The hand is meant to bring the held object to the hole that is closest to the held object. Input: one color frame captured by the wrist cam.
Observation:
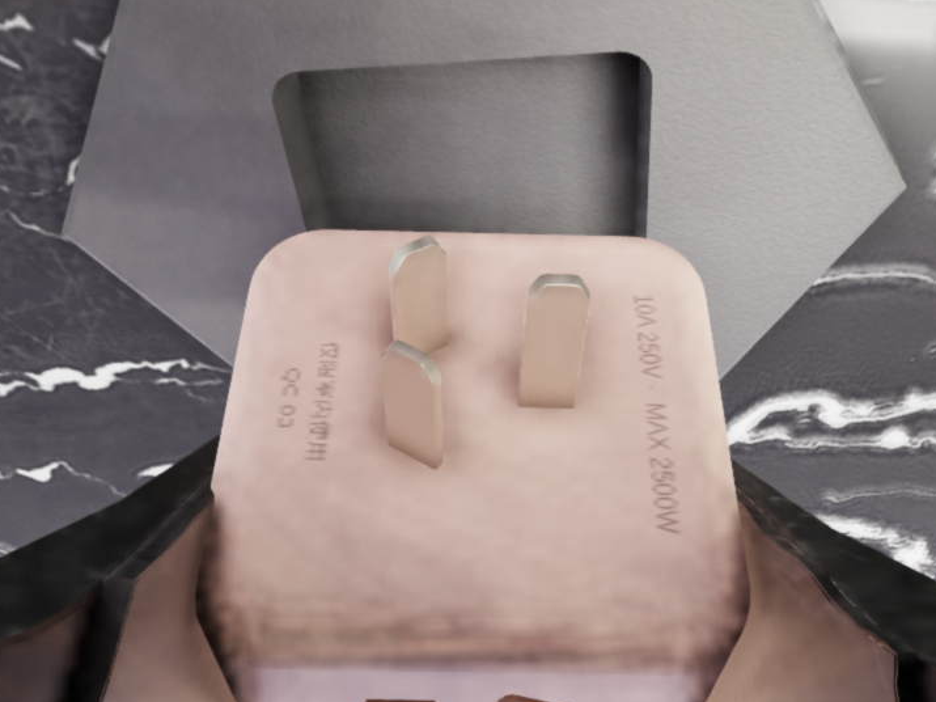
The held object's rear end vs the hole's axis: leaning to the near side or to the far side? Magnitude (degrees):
far side, 5.3 degrees

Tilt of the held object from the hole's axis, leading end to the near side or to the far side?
near side

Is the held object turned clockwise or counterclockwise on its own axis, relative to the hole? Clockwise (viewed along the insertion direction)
clockwise

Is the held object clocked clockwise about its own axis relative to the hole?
yes

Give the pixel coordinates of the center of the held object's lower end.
(476, 352)

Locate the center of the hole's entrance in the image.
(474, 213)

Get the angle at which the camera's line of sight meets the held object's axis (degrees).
52.8 degrees

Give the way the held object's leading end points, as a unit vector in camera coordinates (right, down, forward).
[0.01, -0.78, 0.62]

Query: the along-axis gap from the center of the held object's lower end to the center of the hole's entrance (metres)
0.031 m

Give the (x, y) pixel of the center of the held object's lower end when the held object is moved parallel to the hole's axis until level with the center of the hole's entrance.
(479, 215)
